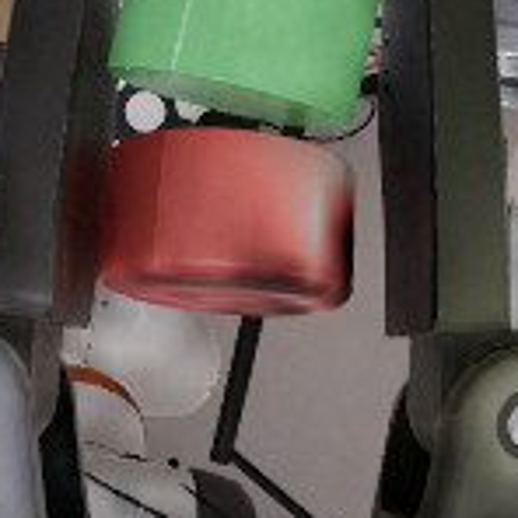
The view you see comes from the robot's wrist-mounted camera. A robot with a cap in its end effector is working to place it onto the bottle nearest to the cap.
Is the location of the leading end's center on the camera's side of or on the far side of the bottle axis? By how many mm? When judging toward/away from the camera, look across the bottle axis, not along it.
Unclear from this view: probably between 10.0 mm to the far side and 22.0 mm to the far side. A closer look or another angle would help.
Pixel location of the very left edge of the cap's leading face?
[109, 156]
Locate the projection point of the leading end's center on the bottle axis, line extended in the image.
[215, 159]
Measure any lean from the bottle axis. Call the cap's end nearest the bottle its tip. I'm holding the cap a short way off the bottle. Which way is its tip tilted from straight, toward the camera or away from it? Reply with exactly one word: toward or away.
away
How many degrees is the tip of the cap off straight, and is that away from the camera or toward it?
15°, away from the camera
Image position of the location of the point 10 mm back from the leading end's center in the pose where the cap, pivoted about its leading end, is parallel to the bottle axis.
[210, 268]
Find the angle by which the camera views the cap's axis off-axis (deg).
73°
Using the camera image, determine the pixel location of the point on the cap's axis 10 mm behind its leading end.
[223, 268]
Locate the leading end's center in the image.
[232, 169]
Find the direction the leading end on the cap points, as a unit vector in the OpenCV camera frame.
[0.08, -0.89, 0.44]
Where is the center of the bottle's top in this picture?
[227, 101]
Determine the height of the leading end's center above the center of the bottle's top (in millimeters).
5.0 mm
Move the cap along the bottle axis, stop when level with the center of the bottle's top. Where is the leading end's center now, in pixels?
[243, 120]
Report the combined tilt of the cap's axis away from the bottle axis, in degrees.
17°
